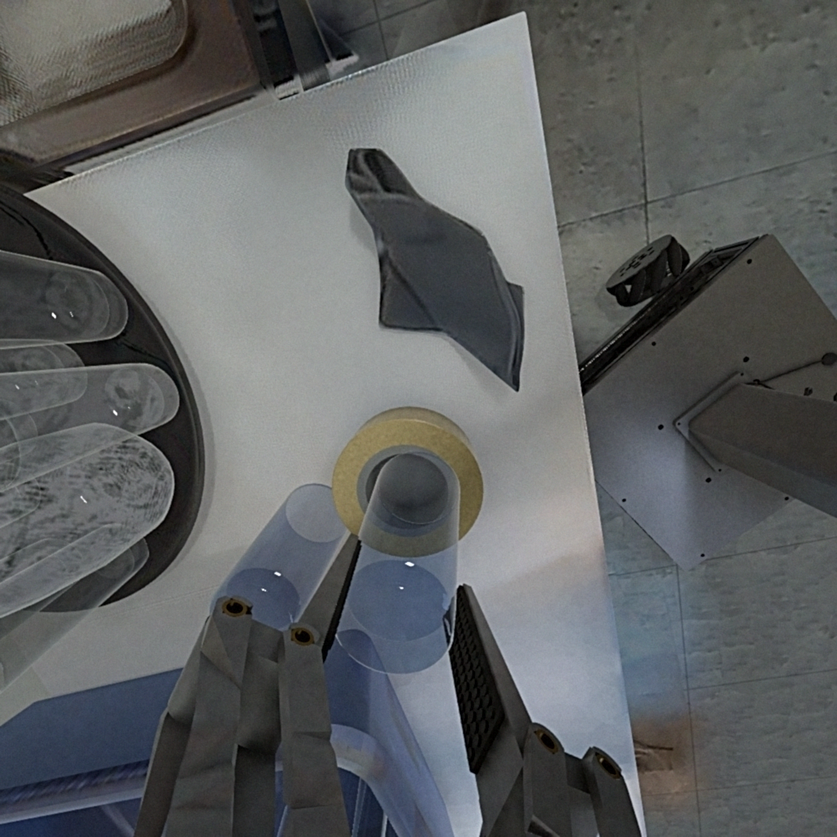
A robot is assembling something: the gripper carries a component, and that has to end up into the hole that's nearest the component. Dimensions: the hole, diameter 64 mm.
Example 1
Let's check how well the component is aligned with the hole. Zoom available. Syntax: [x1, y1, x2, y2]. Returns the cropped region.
[220, 360, 550, 690]
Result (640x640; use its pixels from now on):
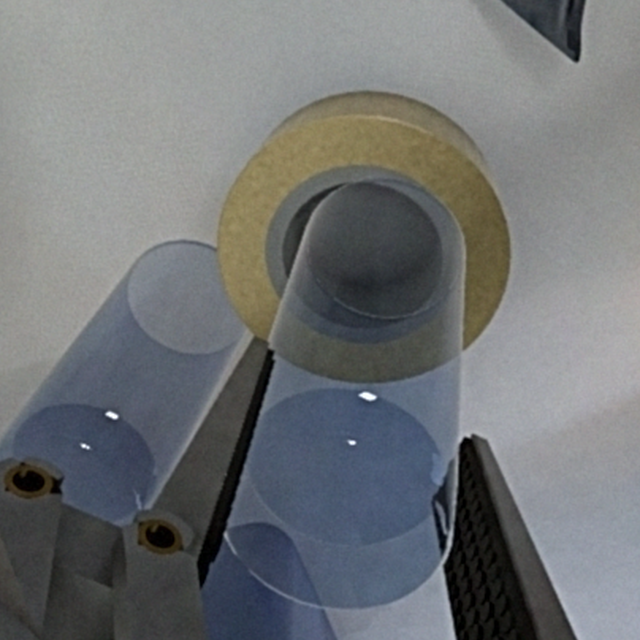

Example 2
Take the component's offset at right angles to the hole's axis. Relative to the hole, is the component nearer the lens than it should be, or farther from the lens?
Nearer

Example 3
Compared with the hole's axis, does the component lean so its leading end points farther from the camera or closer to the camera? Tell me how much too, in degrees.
4° closer

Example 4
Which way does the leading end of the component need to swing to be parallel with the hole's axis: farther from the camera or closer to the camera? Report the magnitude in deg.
4° farther

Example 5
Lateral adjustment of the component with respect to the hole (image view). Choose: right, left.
Left

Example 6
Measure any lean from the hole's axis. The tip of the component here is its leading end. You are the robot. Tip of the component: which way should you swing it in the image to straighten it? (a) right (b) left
b
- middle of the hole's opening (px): x=362, y=257
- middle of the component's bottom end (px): x=384, y=250
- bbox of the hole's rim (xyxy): [282, 182, 442, 328]
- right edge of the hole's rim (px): x=442, y=269
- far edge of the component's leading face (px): x=374, y=317
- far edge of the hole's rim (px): x=352, y=327
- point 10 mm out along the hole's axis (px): x=360, y=269
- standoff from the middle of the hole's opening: 3.8 mm
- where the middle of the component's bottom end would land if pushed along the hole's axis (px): x=384, y=245
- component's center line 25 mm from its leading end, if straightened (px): x=380, y=282
